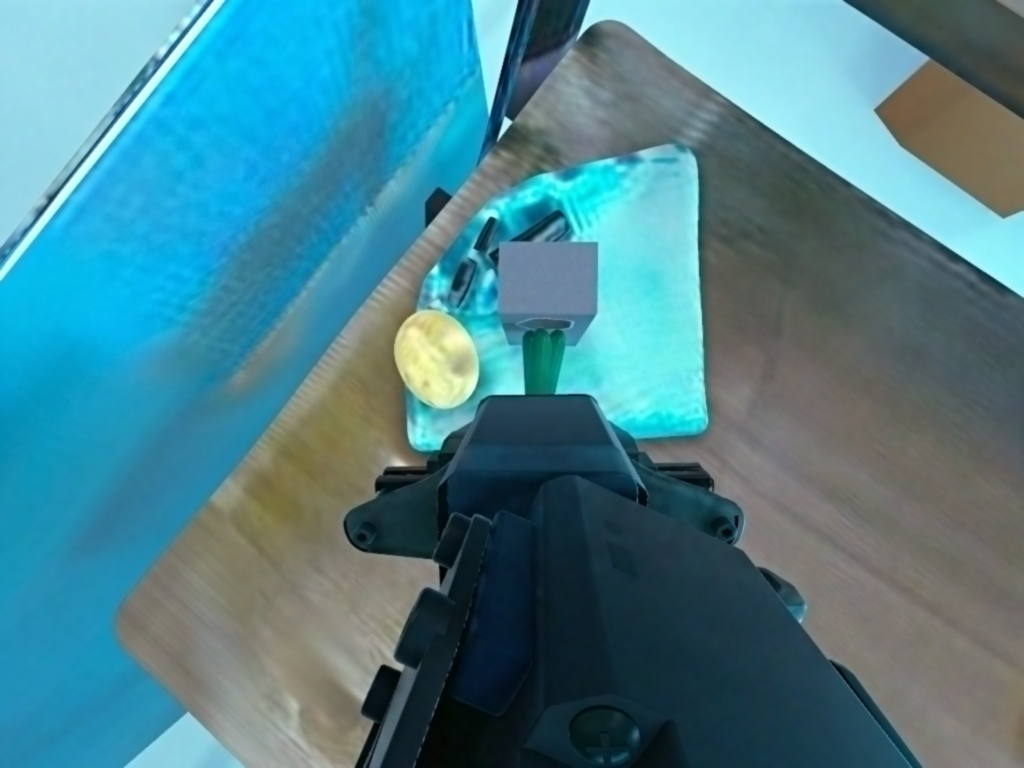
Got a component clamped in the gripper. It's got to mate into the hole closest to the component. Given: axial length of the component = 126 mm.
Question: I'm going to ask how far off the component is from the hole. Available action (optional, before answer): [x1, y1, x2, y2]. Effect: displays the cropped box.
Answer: [480, 280, 590, 390]
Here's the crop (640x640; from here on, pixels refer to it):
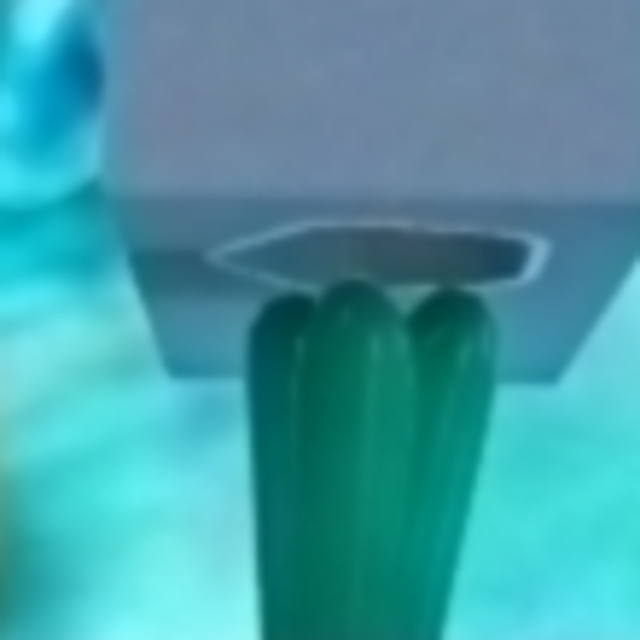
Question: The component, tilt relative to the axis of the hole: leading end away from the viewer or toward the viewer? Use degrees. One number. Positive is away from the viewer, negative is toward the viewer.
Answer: 0
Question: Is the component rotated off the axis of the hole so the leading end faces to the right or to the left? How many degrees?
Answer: right, 1°
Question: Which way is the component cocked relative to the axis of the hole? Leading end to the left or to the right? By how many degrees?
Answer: right, 1°
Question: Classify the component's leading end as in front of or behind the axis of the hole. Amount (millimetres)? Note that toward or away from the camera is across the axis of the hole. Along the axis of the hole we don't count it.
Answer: behind, 2.7 mm
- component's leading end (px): (381, 291)
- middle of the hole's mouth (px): (383, 259)
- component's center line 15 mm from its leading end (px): (371, 509)
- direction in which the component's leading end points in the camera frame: [0.05, -1.00, 0.07]
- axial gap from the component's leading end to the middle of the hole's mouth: 1.6 mm
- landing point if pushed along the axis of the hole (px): (381, 268)
